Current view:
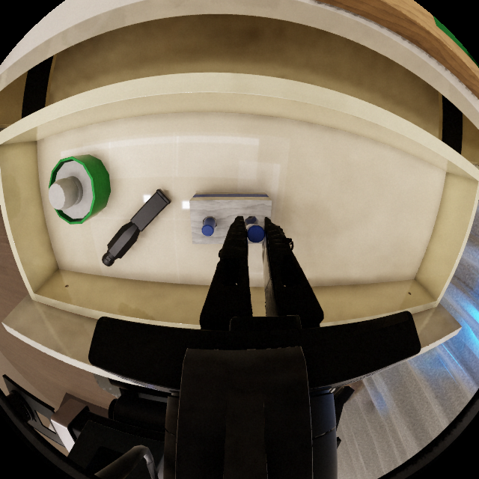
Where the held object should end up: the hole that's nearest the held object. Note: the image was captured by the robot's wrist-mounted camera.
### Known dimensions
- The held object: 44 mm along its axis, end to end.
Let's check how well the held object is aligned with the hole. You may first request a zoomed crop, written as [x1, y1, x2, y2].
[200, 190, 300, 290]
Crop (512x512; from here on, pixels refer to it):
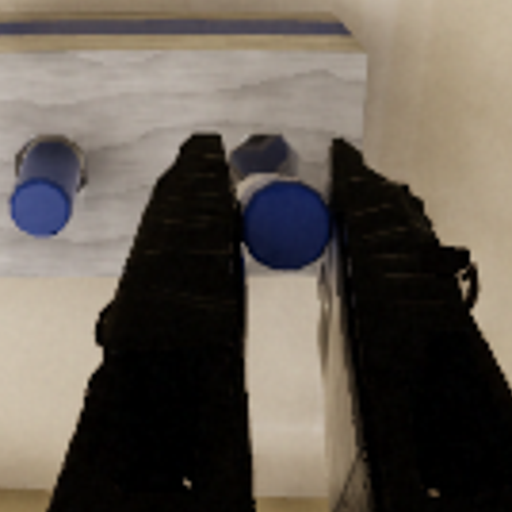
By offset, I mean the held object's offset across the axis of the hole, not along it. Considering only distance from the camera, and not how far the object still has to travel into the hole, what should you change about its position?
Move it farther from the camera
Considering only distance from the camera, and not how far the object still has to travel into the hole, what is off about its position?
It is too close to the camera
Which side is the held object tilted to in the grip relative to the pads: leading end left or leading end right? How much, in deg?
0°
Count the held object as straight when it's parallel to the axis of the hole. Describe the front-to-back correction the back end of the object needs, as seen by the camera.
Leaning away from the camera
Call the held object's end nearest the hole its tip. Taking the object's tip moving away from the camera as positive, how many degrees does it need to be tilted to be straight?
-19°
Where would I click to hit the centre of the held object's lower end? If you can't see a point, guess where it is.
[262, 206]
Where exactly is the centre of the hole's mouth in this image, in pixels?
[264, 167]
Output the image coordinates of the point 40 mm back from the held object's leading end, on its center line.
[284, 223]
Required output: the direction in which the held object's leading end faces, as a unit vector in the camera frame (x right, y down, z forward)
[0.00, -0.09, 1.00]
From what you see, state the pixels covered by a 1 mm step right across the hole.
6.6
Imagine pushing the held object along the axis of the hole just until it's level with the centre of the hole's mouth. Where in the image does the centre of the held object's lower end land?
[251, 165]
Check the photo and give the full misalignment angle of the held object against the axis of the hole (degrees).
19°
